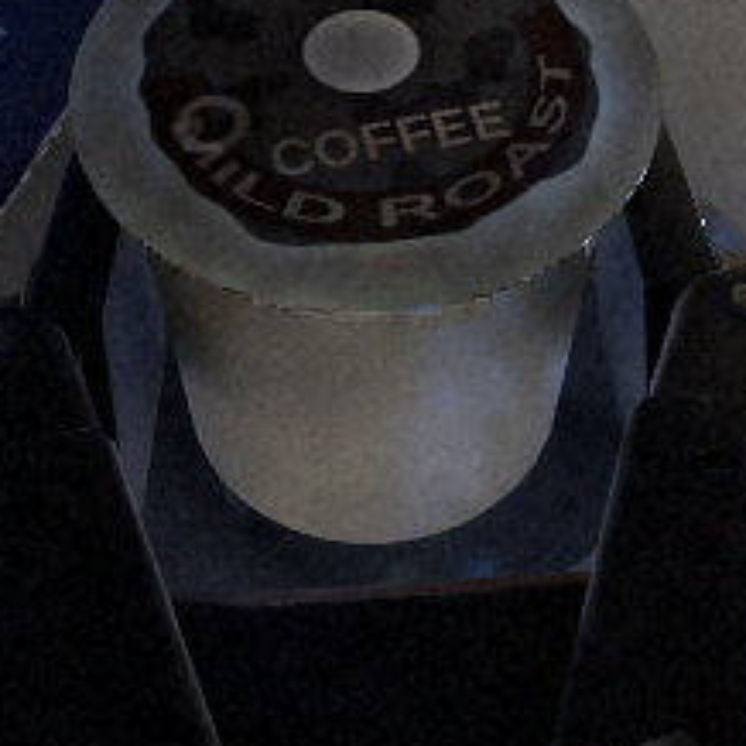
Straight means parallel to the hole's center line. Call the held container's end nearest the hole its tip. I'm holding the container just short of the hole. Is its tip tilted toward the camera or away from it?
Toward the camera.

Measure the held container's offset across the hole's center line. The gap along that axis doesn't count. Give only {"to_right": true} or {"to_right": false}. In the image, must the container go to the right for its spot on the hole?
{"to_right": true}

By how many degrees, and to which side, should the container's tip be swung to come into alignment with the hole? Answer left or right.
3.5 degrees, right

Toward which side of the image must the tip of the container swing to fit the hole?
Right

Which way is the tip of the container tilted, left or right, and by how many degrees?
Left, 3.5 degrees
